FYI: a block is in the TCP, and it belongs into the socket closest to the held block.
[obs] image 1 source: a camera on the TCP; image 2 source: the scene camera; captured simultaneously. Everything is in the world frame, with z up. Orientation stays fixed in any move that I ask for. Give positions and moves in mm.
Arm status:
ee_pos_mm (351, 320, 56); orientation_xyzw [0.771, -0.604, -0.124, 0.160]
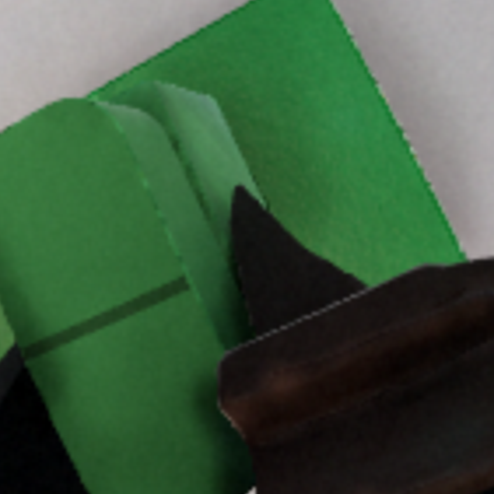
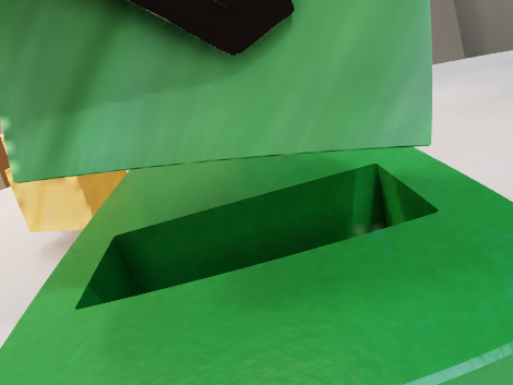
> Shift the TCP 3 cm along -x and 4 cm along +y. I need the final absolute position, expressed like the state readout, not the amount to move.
(321, 360, 56)
